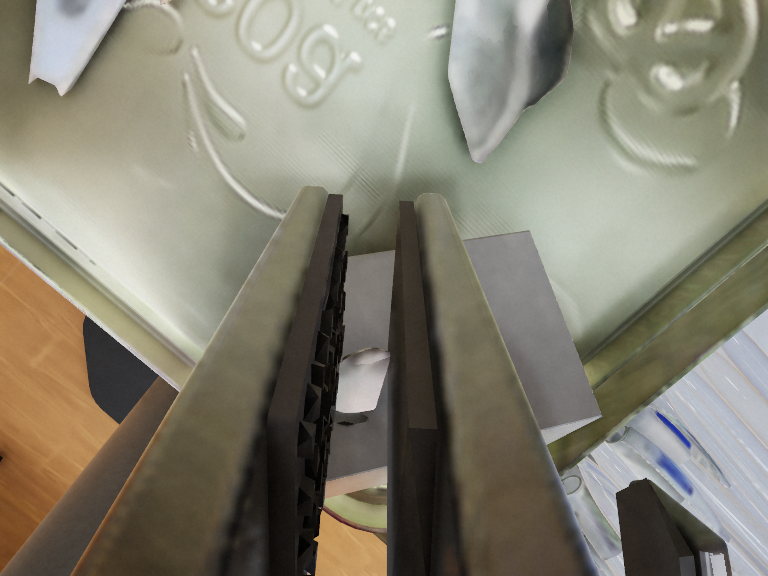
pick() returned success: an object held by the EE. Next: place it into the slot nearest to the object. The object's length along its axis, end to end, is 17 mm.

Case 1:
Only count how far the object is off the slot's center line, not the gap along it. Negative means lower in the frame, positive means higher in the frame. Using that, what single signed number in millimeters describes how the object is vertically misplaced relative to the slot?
-6.2 mm
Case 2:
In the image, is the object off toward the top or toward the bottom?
Bottom
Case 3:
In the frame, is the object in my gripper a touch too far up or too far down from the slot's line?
down
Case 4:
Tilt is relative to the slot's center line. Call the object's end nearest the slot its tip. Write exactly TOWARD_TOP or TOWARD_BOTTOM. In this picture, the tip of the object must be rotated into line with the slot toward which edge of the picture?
TOWARD_TOP
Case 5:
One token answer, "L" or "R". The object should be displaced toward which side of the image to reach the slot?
R
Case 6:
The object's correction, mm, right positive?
2.6 mm
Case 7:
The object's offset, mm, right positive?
-2.6 mm
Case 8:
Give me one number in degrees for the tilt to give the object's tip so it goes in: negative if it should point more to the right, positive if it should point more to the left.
-2°
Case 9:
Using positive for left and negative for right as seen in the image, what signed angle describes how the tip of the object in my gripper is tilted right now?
2°
